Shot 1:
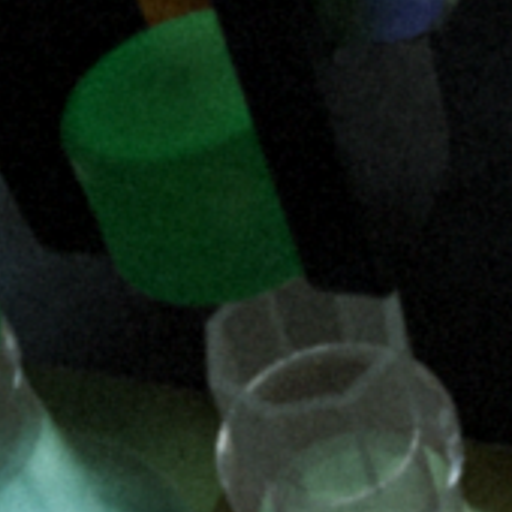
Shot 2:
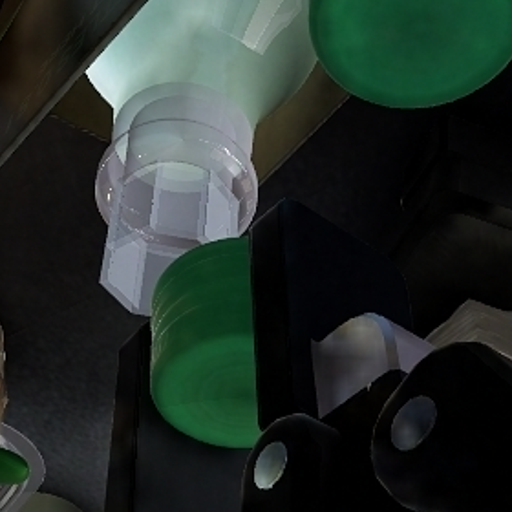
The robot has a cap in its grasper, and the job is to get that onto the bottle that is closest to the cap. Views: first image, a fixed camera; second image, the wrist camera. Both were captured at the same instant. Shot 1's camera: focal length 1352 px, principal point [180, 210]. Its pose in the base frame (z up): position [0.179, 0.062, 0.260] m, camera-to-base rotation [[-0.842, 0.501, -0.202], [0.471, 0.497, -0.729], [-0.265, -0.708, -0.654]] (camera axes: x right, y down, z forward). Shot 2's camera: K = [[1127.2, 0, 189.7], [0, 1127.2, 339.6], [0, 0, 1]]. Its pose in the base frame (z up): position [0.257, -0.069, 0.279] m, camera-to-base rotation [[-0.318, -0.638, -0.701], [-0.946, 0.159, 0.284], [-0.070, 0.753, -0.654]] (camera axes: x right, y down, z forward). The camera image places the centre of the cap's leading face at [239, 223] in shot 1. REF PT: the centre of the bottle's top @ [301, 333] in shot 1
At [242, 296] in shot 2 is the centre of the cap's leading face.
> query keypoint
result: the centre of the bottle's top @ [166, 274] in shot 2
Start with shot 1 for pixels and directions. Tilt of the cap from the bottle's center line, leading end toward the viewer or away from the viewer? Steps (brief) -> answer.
If it were straight, the cap would be seen about 48° from end-on
It's seen about 51° from end-on
Its tail end leans 51 - 48 = 3° away from the viewer, so its leading end points toward the viewer
=> toward
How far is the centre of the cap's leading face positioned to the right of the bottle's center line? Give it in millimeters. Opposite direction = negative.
-2.5
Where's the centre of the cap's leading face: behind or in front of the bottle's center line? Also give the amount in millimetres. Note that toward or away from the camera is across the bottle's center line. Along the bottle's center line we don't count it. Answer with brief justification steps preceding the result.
Shot 1: leading end at [239, 223], bottle at [301, 333]
Shot 2: leading end at [242, 296], bottle at [166, 274]
Let g be the gap along the axis, d the offset away from shot 1's camera, and s the offset to the right in shot 1
s ≈ -2.5 mm
In shot 1 it looks 12.1 mm out along the axis: 0.68 g + 0.74 d + 0.01 s = 12.1
In shot 2 it looks 10.9 mm across the axis (right is positive): 1.0 d + 0.09 s = 10.9
Solving: g = 5.7 mm, d = 11.1 mm
=> behind, 11.1 mm
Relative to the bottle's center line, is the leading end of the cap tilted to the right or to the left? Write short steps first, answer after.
Leading end at [239, 223]
10 mm back along its center line: [209, 146]
If it were straight, that would be at [213, 148]
The difference has a component of 3.6 px to the left
At about 10.63 px/mm, that's 3.6 / 10.63 = 0.3 mm
Its tail end leans asin(0.3 / 10) = 2° that way, so its leading end points to the right
=> right
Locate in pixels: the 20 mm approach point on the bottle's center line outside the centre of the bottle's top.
[253, 181]
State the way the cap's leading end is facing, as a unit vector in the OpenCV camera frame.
[0.31, 0.73, 0.61]
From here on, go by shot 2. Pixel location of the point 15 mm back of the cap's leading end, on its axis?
[244, 377]
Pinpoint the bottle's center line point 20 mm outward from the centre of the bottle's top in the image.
[154, 381]
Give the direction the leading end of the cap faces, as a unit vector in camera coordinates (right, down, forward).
[0.01, -0.73, 0.68]
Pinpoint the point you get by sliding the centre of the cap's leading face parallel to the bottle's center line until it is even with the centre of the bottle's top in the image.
[244, 267]
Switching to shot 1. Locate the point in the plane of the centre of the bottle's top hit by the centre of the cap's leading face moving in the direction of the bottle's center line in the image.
[252, 263]
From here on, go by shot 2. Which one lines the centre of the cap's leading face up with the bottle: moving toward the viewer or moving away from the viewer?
away
